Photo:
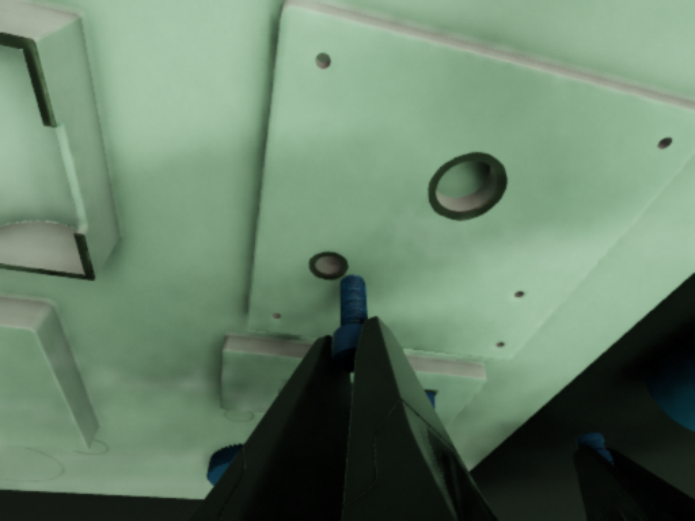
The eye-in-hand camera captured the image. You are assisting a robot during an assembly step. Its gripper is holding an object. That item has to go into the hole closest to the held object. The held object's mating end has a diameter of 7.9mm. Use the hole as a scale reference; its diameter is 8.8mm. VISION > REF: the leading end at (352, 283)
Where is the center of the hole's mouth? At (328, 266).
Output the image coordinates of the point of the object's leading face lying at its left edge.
(339, 283)
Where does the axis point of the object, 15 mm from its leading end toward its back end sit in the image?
(354, 322)
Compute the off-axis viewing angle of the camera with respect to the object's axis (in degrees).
47
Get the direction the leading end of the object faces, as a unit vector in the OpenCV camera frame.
[-0.02, -0.69, 0.72]
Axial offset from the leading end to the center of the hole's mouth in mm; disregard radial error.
8 mm
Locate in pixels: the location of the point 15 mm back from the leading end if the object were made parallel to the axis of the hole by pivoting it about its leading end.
(354, 321)
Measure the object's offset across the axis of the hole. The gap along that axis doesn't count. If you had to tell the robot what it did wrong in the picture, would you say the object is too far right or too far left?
I'd say it's too far right.
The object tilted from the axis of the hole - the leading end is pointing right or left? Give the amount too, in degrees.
0°
